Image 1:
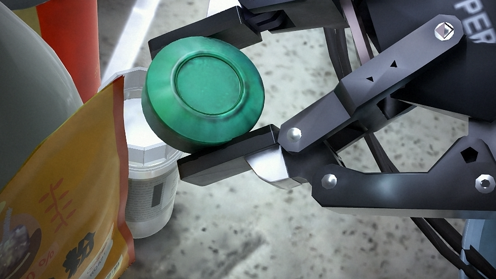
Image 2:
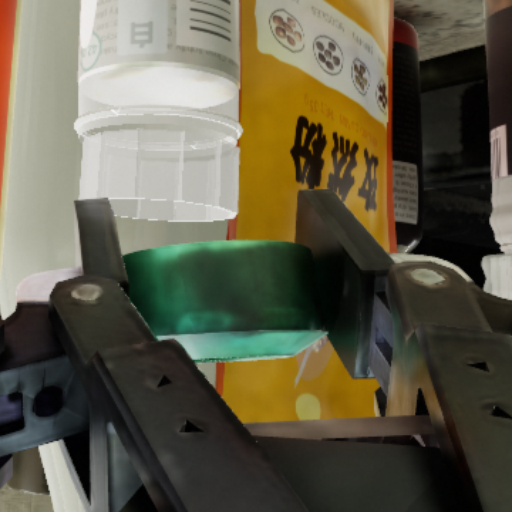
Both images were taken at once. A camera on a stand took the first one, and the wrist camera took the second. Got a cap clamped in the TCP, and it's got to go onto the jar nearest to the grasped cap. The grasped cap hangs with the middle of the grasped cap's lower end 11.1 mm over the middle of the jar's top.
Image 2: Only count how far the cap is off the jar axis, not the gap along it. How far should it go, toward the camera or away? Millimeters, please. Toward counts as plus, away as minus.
-17 mm

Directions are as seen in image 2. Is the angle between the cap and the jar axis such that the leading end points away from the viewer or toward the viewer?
away
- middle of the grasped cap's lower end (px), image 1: (197, 104)
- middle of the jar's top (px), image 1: (141, 106)
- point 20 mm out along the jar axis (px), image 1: (143, 79)
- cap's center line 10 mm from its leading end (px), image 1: (202, 93)
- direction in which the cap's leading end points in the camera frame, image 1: [-0.26, 0.36, 0.90]
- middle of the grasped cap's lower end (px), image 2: (207, 257)
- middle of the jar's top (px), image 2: (156, 211)
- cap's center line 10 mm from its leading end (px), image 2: (212, 308)
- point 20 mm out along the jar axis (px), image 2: (152, 301)
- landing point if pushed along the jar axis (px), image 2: (209, 202)
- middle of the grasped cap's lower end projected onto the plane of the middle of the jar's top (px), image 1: (194, 118)

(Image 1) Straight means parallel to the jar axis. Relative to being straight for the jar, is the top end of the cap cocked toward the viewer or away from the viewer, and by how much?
Toward the viewer, 4°

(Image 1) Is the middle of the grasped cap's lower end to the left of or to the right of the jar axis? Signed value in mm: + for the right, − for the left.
20

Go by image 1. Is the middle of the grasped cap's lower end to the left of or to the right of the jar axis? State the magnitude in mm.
20 mm right
